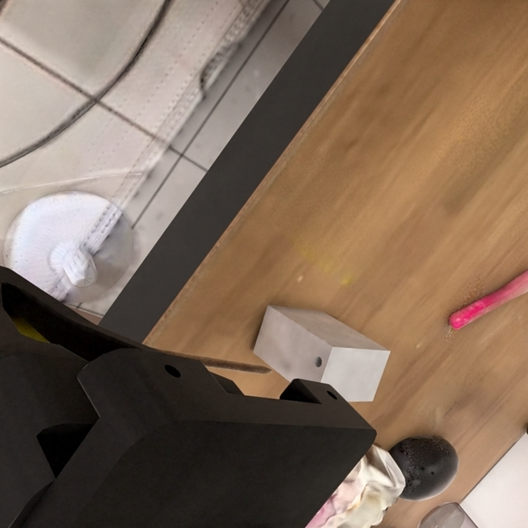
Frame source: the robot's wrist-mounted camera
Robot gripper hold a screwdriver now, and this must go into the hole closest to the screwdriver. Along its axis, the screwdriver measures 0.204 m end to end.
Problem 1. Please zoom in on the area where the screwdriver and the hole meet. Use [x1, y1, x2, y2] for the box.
[220, 310, 370, 460]
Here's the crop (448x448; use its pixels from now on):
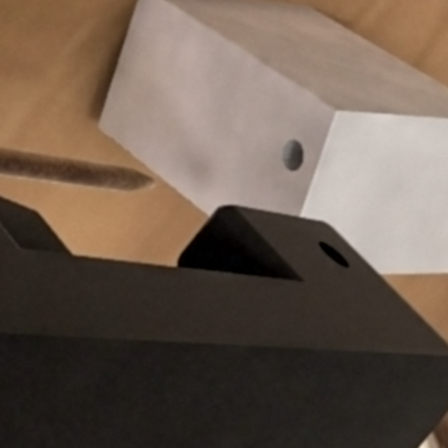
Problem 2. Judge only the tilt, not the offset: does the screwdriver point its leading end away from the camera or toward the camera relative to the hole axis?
away
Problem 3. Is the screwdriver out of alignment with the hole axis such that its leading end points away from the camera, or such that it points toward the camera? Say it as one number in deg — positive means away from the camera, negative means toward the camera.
19.7
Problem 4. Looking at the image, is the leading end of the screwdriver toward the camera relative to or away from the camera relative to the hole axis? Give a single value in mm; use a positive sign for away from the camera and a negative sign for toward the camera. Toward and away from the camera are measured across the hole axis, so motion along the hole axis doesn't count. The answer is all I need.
9.2
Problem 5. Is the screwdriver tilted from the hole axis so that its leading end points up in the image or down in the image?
down
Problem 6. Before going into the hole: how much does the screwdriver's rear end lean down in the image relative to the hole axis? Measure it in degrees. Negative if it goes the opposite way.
-3.9
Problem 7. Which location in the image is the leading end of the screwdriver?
(152, 182)
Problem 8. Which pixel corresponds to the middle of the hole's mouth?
(293, 155)
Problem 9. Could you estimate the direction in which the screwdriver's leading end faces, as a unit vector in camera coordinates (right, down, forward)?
[0.52, 0.24, 0.82]
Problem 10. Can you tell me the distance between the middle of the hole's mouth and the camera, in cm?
28.8 cm
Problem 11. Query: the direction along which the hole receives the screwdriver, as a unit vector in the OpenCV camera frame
[0.78, 0.14, 0.61]
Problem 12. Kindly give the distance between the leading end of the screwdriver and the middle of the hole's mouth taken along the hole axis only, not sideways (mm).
23.9 mm
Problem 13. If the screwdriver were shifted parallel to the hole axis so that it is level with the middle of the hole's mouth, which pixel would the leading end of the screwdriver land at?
(256, 185)
